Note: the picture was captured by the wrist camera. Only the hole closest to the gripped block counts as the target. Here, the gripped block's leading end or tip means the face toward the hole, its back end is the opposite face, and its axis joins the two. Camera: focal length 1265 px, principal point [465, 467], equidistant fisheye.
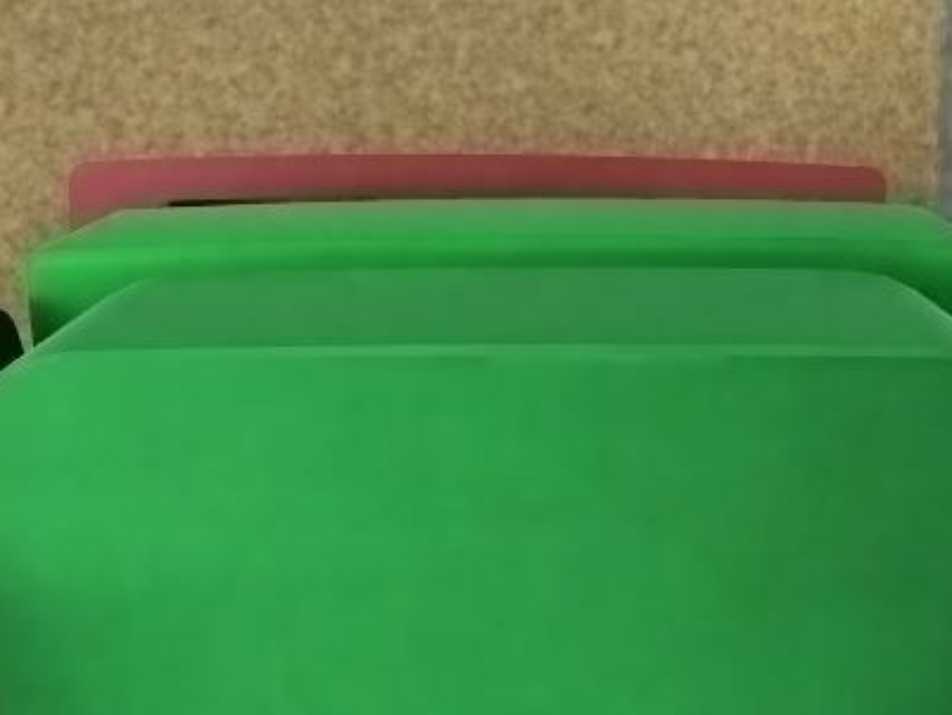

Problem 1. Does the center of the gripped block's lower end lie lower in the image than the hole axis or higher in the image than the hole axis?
Higher

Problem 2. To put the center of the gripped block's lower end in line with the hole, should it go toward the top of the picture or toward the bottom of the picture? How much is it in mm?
2 mm down

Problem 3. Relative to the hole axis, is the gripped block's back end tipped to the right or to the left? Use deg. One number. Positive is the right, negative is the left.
-11

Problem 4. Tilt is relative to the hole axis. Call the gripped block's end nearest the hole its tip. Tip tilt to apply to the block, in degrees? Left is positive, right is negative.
+11°

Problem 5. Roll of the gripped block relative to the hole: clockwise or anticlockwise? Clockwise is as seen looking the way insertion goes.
Anticlockwise

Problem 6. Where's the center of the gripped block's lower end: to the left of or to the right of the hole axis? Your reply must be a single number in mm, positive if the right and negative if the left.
-2

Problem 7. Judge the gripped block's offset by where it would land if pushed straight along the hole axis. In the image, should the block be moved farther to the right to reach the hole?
Yes

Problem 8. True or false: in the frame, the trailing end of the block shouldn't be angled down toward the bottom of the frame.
True

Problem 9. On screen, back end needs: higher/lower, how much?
Higher, 4°
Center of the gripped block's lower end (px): [516, 399]
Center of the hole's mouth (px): [497, 368]
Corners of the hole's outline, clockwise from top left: [151, 201], [817, 203], [796, 518], [166, 542]
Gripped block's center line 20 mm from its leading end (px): [513, 490]
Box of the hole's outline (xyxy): [151, 201, 817, 542]
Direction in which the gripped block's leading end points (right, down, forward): [0.05, -0.34, 0.94]
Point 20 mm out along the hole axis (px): [538, 415]
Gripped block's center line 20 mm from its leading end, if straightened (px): [573, 468]
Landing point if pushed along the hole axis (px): [471, 347]
